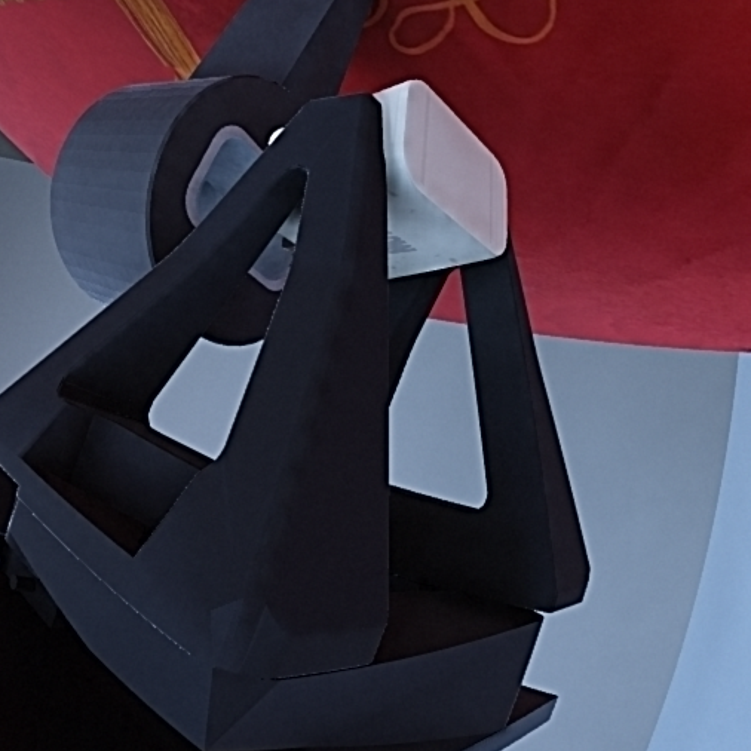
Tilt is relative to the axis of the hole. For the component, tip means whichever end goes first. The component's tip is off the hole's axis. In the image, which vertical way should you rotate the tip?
Up
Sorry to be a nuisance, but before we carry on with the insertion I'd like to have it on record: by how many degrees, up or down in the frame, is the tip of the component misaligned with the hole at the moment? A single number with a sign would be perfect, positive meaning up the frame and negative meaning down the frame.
-15°
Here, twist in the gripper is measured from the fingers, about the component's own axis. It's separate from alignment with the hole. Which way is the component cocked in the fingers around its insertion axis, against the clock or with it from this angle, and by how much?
With the clock, 2°
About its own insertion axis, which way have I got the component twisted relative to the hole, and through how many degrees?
Counterclockwise, through 5 degrees.
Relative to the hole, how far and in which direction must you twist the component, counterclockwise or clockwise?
Twist it 5° clockwise.
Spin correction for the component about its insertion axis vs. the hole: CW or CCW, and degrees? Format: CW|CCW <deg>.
CW 5
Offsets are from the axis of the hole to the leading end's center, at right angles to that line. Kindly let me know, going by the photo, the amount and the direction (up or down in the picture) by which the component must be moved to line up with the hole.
Up, 2 mm
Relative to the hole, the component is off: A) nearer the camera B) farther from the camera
A
